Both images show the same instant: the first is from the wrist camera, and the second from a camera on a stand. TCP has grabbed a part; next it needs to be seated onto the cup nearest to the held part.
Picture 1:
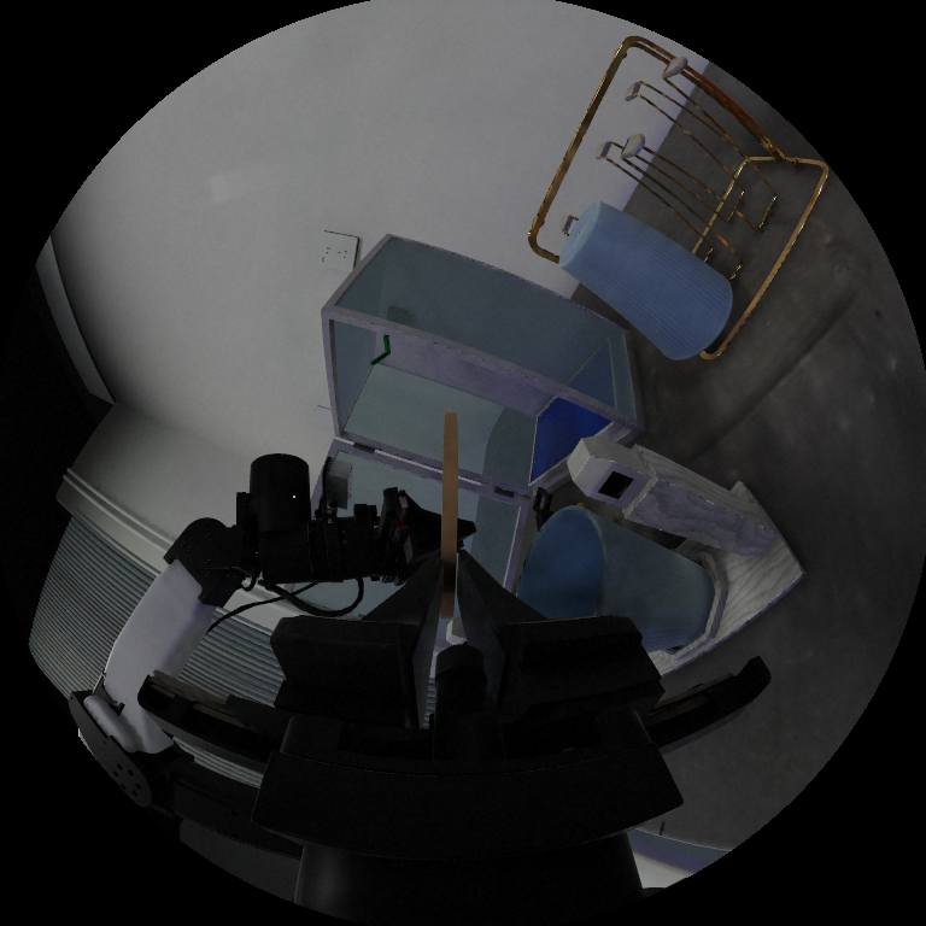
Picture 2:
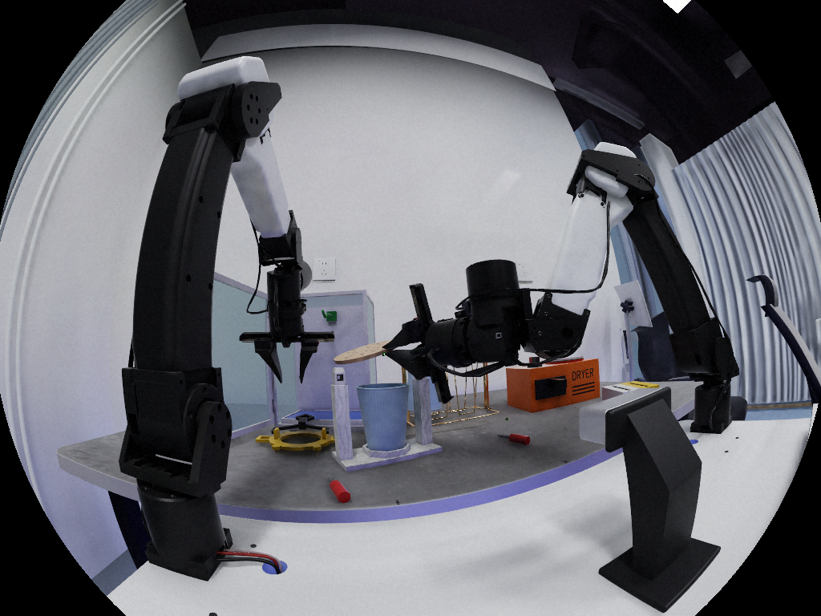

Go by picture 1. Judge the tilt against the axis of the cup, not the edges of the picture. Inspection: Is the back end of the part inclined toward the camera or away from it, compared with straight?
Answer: The back end is inclined 9° away from the camera.

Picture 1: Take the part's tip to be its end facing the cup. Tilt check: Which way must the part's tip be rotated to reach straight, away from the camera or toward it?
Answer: The tip must be rotated 9° away from the camera.

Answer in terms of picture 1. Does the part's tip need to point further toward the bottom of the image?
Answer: Yes

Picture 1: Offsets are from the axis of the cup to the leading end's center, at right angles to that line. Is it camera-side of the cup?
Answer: No.

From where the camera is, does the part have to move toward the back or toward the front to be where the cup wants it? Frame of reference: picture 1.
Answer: front

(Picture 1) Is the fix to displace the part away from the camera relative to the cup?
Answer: No

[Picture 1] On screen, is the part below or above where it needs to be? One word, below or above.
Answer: above

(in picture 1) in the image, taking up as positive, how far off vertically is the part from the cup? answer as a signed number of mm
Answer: +23 mm

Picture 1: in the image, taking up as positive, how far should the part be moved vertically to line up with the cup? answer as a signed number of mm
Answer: -23 mm
